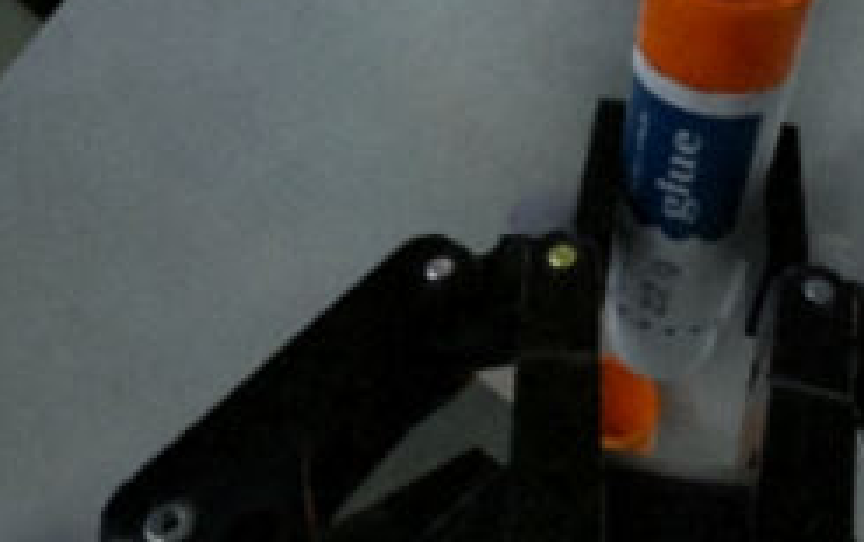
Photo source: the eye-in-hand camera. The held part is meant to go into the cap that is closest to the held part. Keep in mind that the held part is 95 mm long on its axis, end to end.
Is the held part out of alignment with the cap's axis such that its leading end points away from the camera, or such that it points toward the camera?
away
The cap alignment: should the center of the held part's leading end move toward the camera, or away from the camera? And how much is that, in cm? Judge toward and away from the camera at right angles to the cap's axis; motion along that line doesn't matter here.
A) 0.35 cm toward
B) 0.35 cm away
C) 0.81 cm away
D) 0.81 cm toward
B
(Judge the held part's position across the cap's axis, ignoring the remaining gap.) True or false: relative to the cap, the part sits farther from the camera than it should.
False
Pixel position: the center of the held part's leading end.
(658, 340)
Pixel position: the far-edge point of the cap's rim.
(612, 360)
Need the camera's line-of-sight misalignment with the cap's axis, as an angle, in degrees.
42.4
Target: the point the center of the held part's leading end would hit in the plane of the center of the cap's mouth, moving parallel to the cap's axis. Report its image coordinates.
(644, 416)
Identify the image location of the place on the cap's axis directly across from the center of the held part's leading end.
(616, 321)
